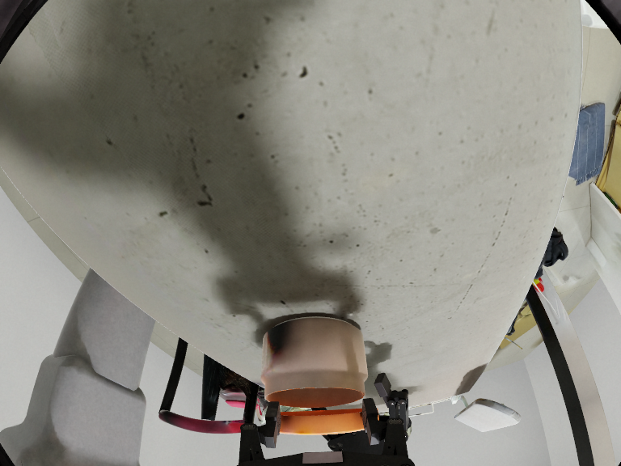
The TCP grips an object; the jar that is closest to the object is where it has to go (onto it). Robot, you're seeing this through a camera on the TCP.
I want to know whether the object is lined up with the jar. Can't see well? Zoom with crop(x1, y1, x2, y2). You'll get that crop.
crop(220, 286, 400, 466)
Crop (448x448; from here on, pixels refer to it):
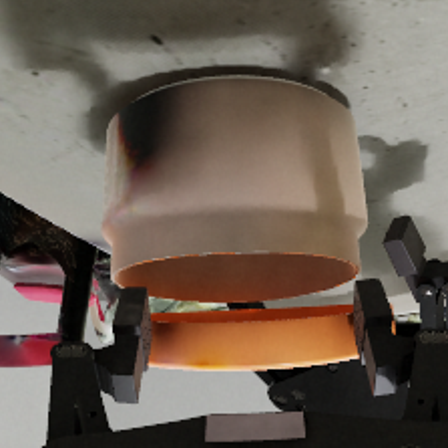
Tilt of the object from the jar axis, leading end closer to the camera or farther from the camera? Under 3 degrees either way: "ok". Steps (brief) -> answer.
If it were straight, the object would be seen about 81° from end-on
It's seen about 93° from end-on
Its tail end leans 93 - 81 = 12° farther from the camera, so its leading end points closer to the camera
Final answer: Closer
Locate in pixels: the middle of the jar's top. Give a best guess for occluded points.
[236, 281]
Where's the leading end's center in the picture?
[254, 314]
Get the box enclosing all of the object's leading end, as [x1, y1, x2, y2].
[116, 302, 392, 323]
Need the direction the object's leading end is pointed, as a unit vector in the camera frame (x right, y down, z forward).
[-0.03, -0.84, 0.55]
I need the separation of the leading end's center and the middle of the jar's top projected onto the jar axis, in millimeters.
12.0
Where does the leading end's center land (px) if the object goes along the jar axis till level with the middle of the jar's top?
[253, 280]
